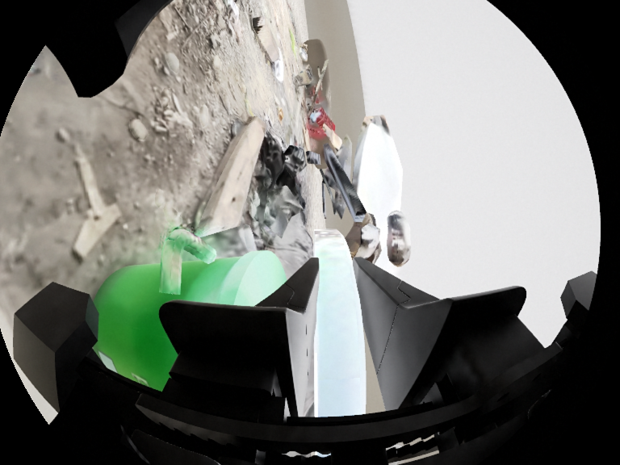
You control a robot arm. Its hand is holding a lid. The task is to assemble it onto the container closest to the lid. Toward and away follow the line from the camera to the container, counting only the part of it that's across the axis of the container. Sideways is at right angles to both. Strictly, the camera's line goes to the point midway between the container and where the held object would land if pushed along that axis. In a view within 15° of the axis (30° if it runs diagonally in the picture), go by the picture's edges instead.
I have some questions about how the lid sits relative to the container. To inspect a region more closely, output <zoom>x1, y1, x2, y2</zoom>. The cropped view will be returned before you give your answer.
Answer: <zoom>50, 125, 390, 465</zoom>
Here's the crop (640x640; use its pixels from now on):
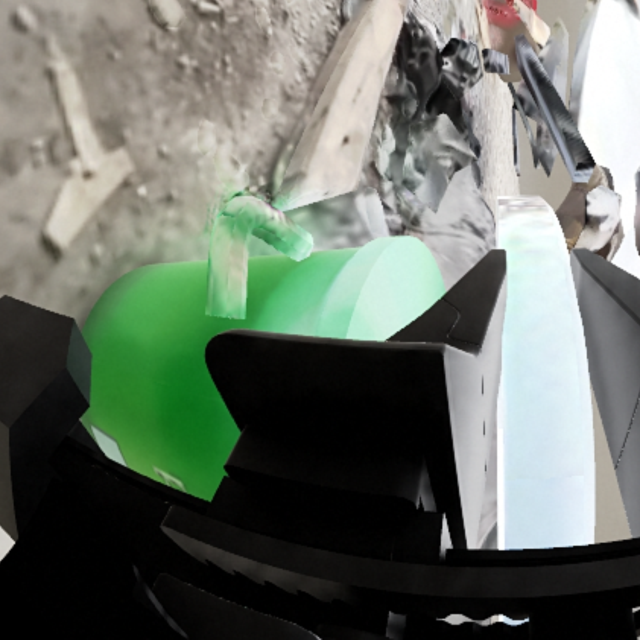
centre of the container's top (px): (420, 422)
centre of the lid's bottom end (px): (498, 440)
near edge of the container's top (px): (333, 408)
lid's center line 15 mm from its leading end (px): (532, 439)
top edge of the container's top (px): (431, 253)
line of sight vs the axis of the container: 73.8°
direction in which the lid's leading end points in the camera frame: [-1.00, 0.01, 0.01]
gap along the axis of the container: 43.1 mm
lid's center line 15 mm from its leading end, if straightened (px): (532, 440)
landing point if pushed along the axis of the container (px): (405, 436)

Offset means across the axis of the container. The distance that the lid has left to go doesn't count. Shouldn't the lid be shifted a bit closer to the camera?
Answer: No

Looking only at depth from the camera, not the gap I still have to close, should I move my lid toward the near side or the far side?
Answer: Toward the far side.

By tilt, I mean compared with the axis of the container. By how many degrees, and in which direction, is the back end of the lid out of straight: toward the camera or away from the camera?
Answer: 6.6°, away from the camera

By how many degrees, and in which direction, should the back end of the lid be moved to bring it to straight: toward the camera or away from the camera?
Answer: 6.6°, toward the camera

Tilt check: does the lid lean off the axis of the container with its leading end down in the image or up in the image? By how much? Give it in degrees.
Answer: down, 0.9°

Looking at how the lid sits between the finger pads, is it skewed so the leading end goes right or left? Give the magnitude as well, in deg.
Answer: left, 89.5°
